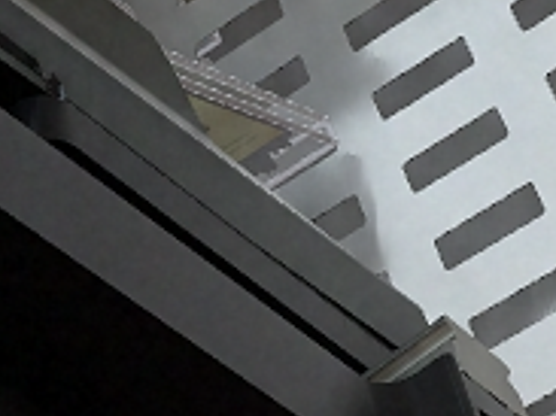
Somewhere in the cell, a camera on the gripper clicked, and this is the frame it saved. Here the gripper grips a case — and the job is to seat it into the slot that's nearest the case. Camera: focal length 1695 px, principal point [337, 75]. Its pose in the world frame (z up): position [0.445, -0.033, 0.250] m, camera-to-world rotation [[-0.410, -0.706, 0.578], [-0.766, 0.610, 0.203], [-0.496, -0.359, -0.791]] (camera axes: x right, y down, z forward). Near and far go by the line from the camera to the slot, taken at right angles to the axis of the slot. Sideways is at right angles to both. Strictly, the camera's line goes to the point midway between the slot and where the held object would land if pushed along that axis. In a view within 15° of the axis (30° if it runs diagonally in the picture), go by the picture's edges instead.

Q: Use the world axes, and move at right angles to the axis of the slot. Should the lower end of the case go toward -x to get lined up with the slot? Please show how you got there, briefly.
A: Move toward the bottom of the picture ≈ 0.7 mm, along [-0.42, 0.91, 0.00]
Move further from the camera ≈ 3.8 mm, along [0.91, 0.42, 0.00]
x: 0.7 × -0.42 + 3.8 × 0.91 = 3.2 mm
=> No

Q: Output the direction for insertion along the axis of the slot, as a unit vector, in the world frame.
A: [0.00, 0.00, -1.00]

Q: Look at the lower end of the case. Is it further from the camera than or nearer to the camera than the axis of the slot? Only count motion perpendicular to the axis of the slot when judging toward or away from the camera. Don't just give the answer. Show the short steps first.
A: Leading end at [290, 159], slot at [288, 164]
Gap along the axis ≈ 5.2 mm
Pushed straight in, it lands at [307, 170]
Its miss has a component of 19.1 px nearer to the camera
Scale that way ≈ 5.01 px/mm
Offset = 19.1 / 5.01 = 3.8 mm
=> Nearer

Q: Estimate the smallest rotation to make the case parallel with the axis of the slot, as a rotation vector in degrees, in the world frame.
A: [4, 7, 0]

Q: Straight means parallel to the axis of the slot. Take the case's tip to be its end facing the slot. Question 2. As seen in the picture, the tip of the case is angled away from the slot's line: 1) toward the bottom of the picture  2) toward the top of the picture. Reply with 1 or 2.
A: 2

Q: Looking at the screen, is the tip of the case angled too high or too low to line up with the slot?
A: Too high
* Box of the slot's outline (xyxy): [239, 120, 339, 206]
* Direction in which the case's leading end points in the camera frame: [0.49, 0.23, 0.84]
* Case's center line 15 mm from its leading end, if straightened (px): [238, 127]
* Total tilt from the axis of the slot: 8°
